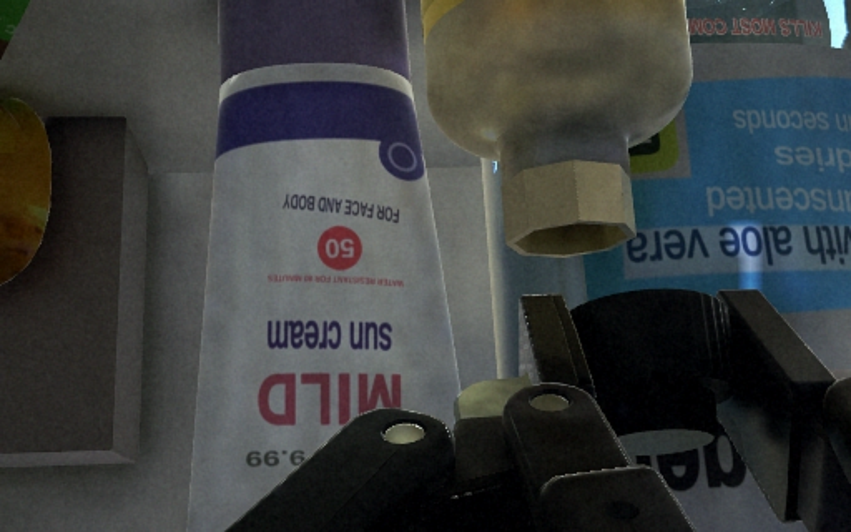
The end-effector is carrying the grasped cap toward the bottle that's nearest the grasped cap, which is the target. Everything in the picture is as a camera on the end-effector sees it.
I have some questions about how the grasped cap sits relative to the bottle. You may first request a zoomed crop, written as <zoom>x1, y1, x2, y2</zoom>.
<zoom>391, 72, 851, 532</zoom>
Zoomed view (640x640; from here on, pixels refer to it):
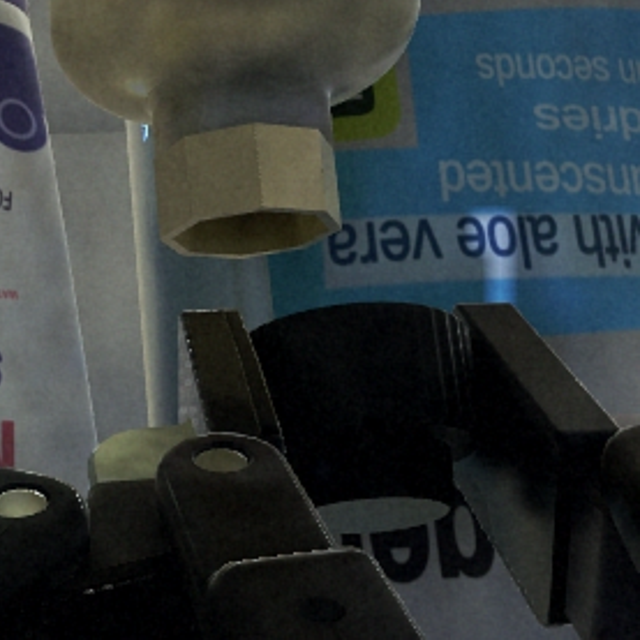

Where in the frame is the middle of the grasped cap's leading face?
[347, 343]

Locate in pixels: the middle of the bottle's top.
[251, 234]

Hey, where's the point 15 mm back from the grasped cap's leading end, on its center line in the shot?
[363, 467]

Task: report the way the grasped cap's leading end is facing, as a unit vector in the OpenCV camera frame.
[-0.04, -0.92, 0.40]

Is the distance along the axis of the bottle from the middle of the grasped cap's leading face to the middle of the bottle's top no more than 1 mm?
No

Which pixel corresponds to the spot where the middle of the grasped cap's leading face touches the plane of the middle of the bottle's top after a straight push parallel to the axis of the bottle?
[334, 224]

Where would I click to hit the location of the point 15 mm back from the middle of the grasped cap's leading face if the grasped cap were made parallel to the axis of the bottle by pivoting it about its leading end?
[361, 471]

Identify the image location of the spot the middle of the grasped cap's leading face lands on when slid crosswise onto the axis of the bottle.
[262, 351]

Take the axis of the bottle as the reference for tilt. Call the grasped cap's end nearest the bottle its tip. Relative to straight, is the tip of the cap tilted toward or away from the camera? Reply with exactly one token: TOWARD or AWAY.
AWAY

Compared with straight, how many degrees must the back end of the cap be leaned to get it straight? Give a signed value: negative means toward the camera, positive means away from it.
+8°

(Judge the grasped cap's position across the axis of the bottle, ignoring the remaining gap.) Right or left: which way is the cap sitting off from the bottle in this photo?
right

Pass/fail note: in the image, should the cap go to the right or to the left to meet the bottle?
To the left
